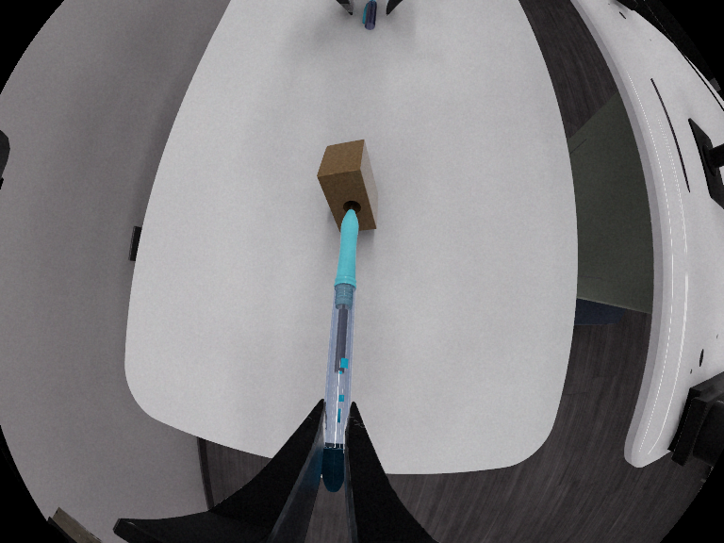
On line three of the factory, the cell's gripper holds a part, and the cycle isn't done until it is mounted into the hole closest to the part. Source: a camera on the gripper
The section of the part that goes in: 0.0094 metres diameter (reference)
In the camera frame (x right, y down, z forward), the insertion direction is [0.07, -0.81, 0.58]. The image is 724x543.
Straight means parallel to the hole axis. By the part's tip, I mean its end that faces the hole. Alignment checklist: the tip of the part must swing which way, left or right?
right
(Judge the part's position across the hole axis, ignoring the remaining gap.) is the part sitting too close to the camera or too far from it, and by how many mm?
too close to the camera, 9.7 mm
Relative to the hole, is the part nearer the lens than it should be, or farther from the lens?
Nearer
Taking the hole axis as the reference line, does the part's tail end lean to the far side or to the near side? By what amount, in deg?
Far side, 1°
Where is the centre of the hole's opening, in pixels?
[352, 207]
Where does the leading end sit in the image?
[351, 205]
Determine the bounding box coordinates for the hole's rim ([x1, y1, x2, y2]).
[343, 200, 360, 214]
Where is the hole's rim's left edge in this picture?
[343, 206]
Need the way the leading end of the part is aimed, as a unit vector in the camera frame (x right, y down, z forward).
[0.03, -0.83, 0.55]
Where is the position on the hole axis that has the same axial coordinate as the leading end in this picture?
[350, 217]
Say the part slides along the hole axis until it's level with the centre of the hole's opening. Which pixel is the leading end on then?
[353, 195]
